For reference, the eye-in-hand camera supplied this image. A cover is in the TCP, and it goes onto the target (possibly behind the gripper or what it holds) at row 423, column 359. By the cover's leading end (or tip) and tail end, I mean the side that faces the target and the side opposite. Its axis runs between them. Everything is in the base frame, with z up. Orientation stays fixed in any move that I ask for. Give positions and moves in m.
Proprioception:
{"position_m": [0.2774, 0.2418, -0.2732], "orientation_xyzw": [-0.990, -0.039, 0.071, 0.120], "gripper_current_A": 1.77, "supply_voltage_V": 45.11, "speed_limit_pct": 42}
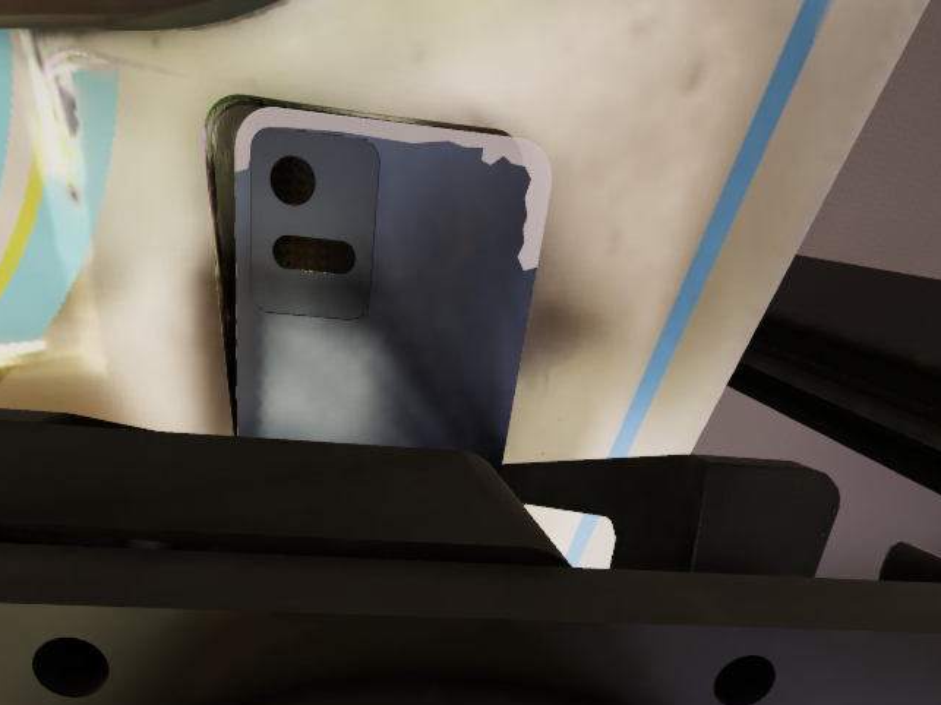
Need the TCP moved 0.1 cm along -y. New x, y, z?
[0.2774, 0.2408, -0.2732]
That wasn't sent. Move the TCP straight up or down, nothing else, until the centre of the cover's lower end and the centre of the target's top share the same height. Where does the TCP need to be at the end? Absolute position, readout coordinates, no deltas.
[0.2774, 0.2418, -0.2968]
